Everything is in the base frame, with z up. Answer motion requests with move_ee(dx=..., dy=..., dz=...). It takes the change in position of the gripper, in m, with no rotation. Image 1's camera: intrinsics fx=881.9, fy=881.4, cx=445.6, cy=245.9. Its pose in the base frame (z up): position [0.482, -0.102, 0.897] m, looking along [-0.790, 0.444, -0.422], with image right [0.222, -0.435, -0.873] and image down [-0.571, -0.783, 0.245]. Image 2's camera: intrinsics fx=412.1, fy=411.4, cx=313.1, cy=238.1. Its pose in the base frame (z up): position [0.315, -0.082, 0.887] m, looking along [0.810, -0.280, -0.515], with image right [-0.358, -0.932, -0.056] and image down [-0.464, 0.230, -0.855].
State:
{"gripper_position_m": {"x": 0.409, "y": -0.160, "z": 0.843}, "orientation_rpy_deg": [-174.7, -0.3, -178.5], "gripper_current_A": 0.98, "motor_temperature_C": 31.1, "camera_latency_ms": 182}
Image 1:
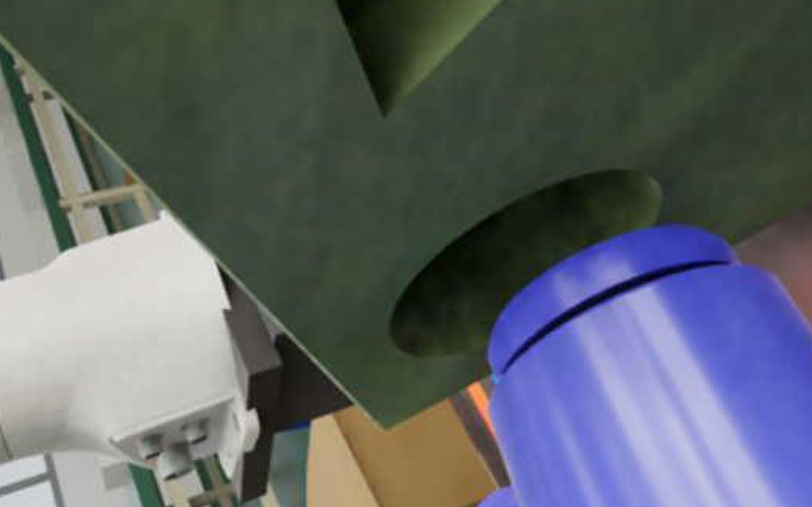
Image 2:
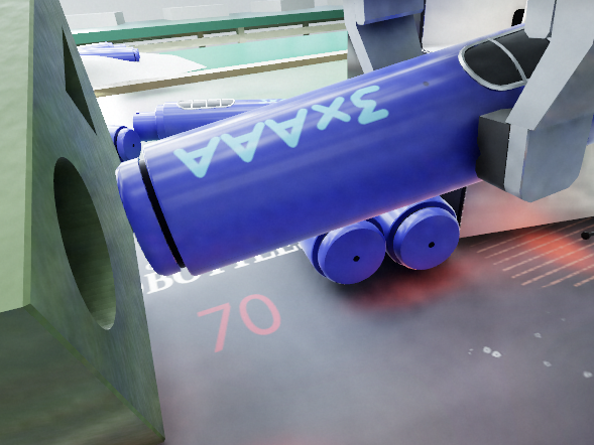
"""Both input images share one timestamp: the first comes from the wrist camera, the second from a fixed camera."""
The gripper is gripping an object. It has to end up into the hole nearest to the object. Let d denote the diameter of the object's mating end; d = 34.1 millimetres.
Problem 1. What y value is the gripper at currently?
-0.160
